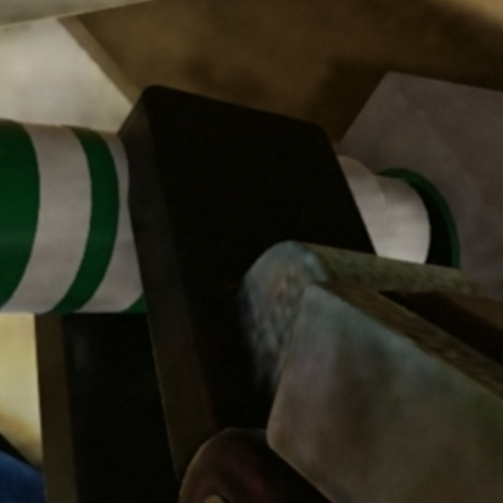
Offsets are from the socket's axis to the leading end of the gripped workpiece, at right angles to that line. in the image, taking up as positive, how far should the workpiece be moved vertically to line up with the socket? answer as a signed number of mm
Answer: -2.7 mm
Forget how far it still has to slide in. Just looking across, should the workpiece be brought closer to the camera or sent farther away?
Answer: farther away
